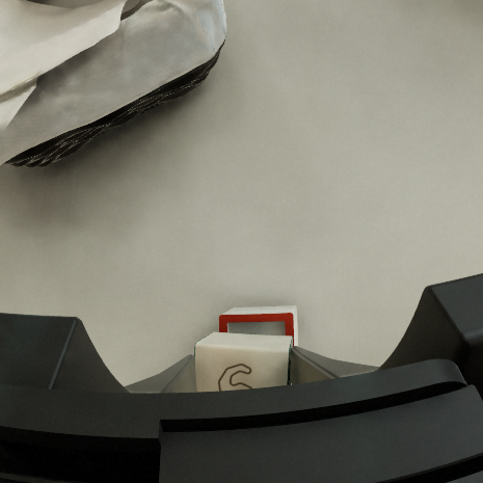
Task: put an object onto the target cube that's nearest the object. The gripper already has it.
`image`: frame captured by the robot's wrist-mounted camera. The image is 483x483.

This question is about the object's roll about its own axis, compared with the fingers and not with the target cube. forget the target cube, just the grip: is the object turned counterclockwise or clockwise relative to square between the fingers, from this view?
clockwise

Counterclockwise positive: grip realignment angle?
+7°

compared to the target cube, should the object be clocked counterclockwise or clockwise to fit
counterclockwise

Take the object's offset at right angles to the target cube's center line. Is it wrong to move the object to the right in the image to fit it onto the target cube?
No

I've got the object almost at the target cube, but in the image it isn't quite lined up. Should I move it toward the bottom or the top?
top
